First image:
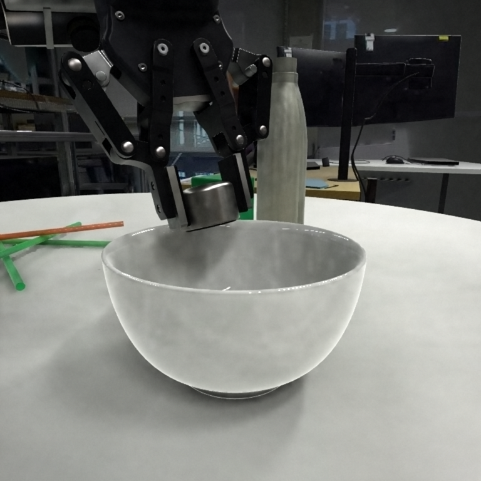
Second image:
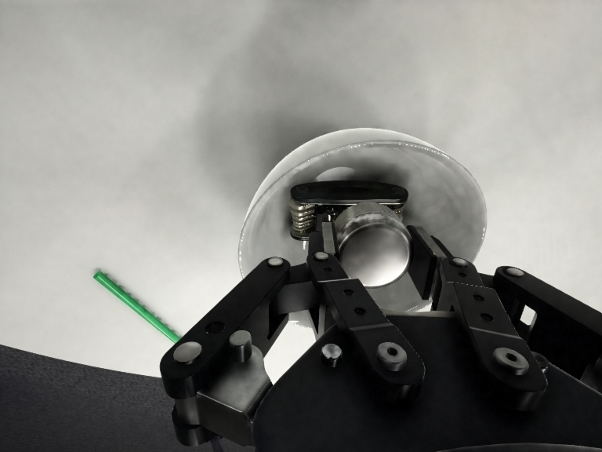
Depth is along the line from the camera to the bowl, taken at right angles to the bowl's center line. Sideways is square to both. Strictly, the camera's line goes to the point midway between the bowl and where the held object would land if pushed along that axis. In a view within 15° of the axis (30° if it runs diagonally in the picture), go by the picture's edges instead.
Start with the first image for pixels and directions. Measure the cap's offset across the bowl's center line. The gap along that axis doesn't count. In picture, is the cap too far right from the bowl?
No

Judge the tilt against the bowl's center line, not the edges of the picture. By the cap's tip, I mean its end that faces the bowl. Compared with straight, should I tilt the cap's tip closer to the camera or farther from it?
Farther from the camera.

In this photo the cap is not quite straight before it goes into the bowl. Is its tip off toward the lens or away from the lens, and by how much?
Toward the lens, 10°

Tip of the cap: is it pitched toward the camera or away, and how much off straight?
Toward, 10°

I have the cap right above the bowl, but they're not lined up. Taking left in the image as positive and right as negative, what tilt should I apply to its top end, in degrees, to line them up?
-13°

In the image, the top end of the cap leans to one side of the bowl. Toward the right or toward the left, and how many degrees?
Toward the left, 13°

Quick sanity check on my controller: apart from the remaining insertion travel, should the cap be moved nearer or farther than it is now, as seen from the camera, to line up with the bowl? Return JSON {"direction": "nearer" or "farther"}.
{"direction": "nearer"}
